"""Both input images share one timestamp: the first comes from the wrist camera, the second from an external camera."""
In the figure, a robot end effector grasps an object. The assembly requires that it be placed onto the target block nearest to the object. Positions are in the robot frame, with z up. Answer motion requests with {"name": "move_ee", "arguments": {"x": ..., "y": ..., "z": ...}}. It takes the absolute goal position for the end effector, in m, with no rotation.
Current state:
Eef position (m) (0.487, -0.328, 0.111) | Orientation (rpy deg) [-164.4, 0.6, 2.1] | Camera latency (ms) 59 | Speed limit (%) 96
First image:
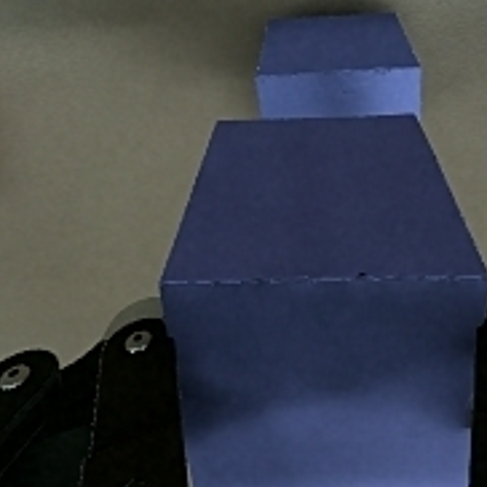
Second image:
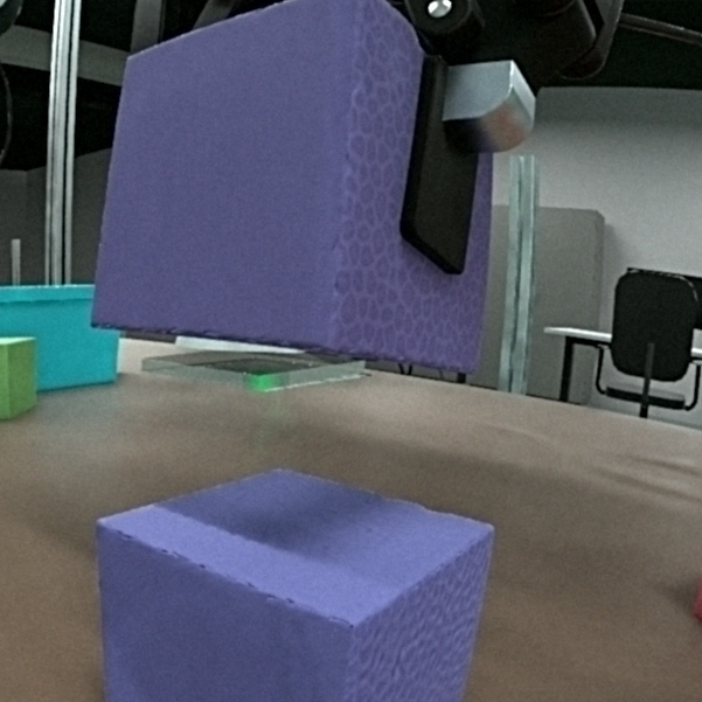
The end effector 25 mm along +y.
{"name": "move_ee", "arguments": {"x": 0.487, "y": -0.303, "z": 0.111}}

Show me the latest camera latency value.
59 ms
